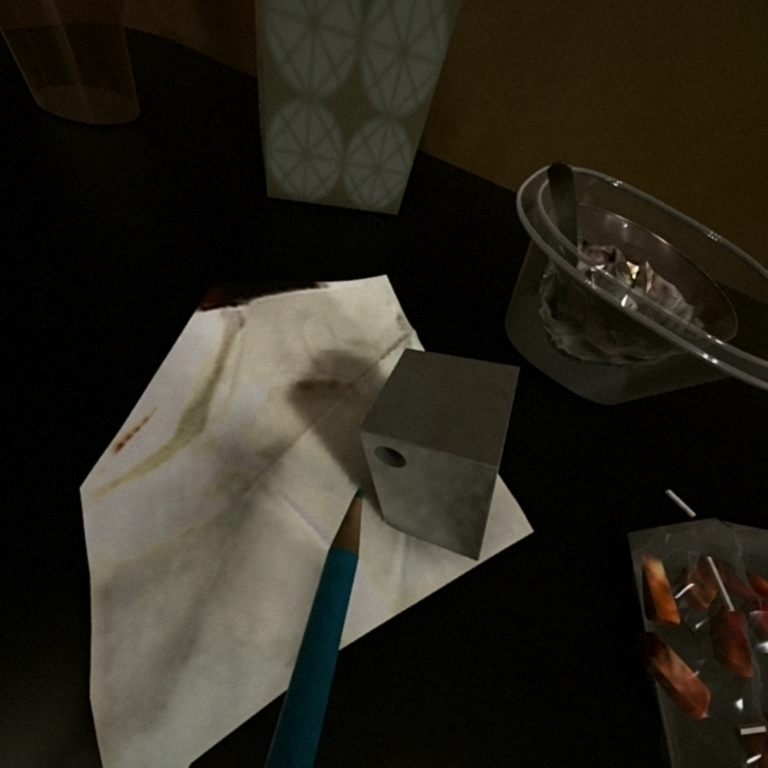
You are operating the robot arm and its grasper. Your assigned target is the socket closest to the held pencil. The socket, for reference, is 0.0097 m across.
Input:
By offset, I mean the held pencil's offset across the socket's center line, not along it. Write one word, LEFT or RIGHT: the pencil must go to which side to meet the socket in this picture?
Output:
RIGHT

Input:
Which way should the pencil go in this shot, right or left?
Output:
It should go right.

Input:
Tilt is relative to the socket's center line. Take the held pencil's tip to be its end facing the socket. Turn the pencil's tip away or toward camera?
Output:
toward

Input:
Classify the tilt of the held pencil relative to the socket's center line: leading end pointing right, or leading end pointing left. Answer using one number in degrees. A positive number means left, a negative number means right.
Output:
11

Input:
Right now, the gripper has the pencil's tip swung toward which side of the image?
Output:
Left

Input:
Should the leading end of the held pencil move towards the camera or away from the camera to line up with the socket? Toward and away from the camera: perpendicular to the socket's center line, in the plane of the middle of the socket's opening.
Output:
towards

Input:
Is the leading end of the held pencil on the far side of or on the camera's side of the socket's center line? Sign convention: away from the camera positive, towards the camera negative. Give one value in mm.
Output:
1.4
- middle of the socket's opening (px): [390, 457]
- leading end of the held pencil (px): [362, 480]
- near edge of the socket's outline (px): [394, 449]
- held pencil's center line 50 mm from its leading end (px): [293, 748]
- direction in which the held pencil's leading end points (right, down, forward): [0.17, -0.63, 0.76]

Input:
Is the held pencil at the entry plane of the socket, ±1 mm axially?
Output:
no
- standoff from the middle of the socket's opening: 9.3 mm
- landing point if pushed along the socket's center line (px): [376, 452]
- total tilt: 16 degrees
